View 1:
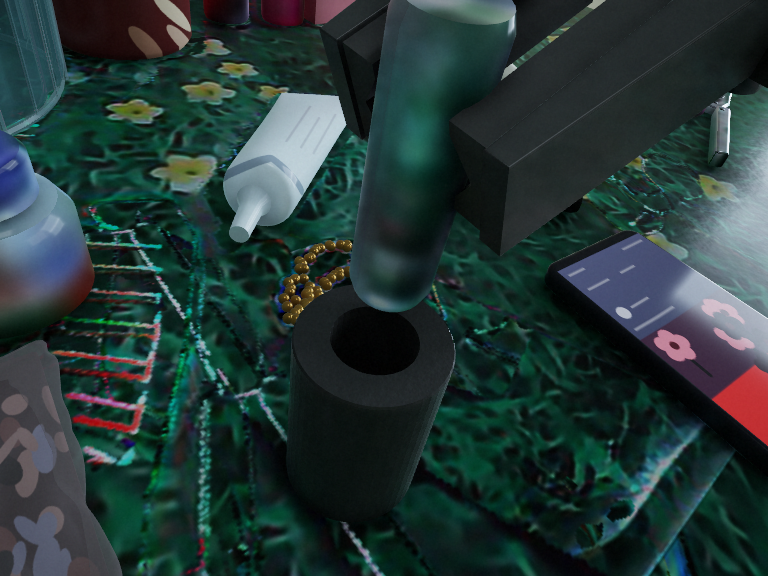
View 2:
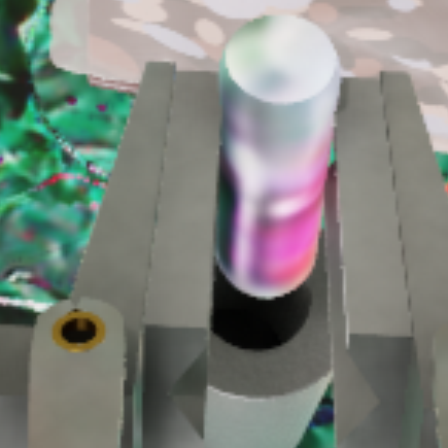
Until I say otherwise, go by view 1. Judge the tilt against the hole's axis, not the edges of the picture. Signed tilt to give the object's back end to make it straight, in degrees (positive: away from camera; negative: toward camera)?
+7°

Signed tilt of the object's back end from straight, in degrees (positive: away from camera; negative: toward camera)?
-7°

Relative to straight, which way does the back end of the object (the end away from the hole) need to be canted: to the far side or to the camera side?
Far side
